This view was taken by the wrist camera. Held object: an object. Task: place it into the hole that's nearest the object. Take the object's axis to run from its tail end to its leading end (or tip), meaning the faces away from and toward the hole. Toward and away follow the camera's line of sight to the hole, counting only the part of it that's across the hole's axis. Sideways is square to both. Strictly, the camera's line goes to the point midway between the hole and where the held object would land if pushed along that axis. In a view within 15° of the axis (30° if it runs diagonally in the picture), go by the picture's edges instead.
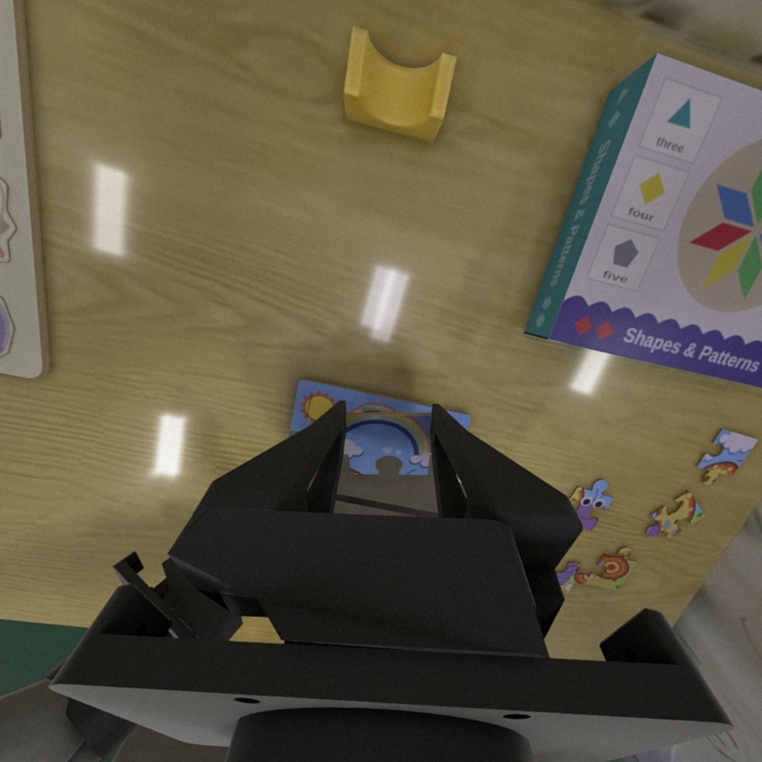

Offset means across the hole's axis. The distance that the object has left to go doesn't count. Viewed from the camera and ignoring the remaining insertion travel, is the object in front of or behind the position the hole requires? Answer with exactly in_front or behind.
behind

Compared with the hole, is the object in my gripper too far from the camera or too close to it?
It's too far from the camera.

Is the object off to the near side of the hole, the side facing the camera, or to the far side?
far

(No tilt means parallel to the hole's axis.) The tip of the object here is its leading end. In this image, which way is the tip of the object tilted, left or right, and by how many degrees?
Right, 15 degrees

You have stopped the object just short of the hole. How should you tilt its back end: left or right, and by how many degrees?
Right, 15°

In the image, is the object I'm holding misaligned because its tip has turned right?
Yes

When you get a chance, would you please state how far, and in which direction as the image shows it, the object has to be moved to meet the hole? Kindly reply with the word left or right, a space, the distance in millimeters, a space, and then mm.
right 5.8 mm
